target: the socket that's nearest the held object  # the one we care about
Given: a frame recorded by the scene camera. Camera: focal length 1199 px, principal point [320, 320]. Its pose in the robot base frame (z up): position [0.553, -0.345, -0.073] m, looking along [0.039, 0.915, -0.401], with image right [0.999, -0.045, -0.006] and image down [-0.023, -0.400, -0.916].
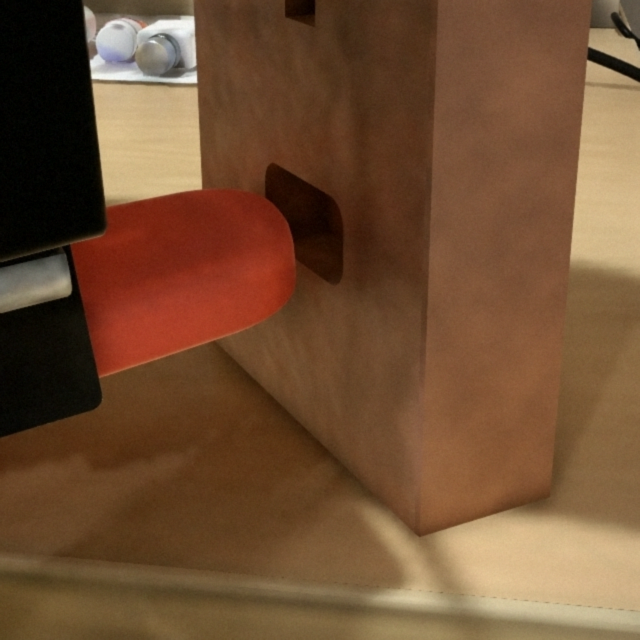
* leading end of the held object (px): [284, 241]
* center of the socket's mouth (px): [302, 222]
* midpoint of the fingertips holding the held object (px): [19, 357]
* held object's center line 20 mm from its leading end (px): [191, 265]
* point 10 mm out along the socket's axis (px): [256, 230]
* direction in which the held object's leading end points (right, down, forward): [0.92, -0.26, 0.28]
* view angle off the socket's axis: 65°
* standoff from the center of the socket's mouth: 2.0 mm
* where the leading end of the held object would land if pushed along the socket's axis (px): [294, 239]
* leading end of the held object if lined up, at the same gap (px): [292, 223]
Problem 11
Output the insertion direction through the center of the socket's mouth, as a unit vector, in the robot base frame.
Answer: [0.91, 0.42, 0.00]
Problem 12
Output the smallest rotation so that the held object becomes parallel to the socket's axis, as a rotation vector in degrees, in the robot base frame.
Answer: [-3, 6, 6]
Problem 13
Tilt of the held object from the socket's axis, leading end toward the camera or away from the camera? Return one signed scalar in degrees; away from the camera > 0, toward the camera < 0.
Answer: -8
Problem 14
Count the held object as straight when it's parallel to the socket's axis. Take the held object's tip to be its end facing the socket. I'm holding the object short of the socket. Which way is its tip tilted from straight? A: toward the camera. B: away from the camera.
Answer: A
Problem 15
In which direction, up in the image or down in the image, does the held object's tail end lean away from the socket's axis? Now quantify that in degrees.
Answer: 4° down
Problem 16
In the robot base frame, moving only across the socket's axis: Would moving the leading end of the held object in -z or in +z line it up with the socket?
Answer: +z
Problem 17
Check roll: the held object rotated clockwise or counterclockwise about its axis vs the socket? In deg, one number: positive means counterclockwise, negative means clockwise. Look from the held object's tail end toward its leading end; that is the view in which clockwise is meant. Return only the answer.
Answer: -10
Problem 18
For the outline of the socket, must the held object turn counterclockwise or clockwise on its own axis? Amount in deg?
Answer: 10° counterclockwise
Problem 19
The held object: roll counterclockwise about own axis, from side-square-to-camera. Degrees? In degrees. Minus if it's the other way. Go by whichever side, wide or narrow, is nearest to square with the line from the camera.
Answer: -34
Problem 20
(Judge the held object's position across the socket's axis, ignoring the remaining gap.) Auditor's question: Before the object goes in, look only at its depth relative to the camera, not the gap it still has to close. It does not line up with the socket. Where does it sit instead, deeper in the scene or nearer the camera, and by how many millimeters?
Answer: Deeper in the scene, 5.3 mm
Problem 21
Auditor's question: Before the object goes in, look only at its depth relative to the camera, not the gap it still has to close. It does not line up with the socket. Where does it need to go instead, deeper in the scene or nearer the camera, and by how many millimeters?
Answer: Nearer the camera, 5.3 mm
